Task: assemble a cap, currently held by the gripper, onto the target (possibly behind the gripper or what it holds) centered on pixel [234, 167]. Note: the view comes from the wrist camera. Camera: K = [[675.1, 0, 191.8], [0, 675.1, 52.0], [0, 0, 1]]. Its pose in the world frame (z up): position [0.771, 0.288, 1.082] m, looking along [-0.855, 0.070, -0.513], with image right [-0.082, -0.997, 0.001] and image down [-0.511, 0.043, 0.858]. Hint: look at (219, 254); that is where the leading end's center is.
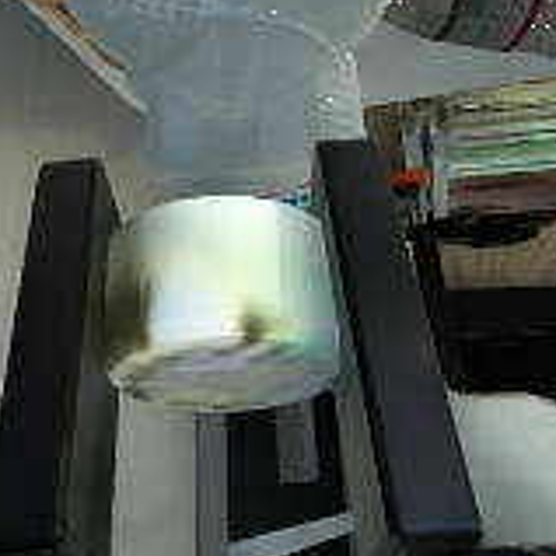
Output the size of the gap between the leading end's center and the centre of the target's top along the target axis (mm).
11.7 mm

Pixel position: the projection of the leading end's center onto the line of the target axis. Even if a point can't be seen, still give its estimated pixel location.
(237, 257)

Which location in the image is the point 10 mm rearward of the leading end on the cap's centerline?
(223, 339)

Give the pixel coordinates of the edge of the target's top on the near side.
(234, 129)

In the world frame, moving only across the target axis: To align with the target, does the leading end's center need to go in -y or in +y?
-y

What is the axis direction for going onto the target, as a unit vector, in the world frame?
[0.00, 0.00, -1.00]

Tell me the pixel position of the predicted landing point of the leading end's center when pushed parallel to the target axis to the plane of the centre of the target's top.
(217, 163)

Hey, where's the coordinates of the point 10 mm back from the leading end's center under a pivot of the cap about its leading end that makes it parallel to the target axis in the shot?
(221, 344)

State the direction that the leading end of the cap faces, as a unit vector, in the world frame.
[-0.20, 0.03, -0.98]

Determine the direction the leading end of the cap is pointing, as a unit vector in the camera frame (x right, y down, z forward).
[-0.01, -0.73, 0.68]

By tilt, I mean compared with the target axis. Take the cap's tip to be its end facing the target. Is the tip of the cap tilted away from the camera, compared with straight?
Yes

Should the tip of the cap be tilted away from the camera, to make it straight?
No
